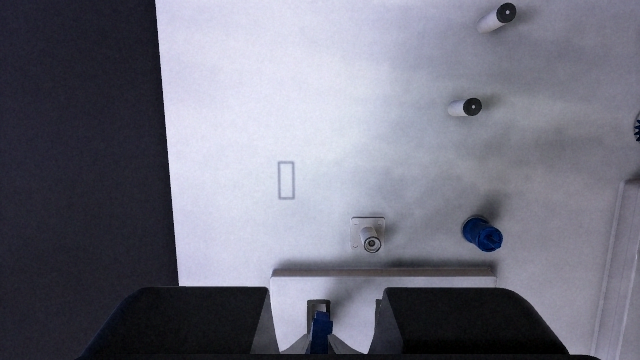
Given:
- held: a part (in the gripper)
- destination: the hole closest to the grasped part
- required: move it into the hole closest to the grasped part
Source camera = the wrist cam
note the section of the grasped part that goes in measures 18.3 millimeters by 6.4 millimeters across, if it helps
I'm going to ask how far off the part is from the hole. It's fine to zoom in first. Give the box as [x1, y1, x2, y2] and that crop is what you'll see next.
[280, 260, 380, 360]
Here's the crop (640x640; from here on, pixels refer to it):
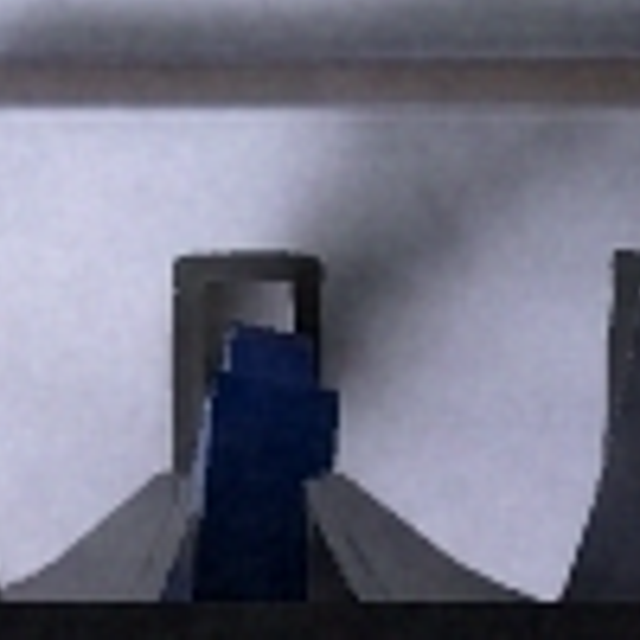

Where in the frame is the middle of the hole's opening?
(246, 389)

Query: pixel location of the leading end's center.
(250, 437)

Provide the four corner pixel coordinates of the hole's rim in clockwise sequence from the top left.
(201, 280), (294, 281), (291, 495), (200, 495)

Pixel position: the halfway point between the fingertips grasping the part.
(242, 525)

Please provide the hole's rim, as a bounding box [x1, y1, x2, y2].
[200, 280, 294, 495]

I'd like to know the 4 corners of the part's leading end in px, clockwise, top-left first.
(231, 321), (312, 336), (269, 551), (189, 537)

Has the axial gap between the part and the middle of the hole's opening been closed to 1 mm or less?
no

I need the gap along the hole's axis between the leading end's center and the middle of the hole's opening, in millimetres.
7 mm

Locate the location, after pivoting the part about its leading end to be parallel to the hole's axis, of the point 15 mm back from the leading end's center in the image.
(251, 570)

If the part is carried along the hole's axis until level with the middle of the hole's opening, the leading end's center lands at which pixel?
(250, 382)

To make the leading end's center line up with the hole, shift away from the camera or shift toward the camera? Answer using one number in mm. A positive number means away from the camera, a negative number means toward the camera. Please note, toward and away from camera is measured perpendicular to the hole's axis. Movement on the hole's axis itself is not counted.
1

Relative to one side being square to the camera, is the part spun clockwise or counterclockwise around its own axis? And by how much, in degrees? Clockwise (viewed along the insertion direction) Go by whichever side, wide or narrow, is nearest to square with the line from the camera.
clockwise, 10 degrees

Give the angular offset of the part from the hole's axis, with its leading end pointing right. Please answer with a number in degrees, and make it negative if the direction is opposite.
1

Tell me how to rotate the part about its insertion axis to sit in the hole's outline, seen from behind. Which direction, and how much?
Counterclockwise, 10 degrees

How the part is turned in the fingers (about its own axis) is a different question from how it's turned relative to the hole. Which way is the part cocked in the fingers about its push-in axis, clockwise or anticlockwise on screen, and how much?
clockwise, 10°

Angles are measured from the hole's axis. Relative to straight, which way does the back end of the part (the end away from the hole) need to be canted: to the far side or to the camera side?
Far side

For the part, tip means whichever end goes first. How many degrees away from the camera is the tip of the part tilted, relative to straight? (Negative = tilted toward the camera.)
4°

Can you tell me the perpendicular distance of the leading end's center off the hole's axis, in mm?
1 mm
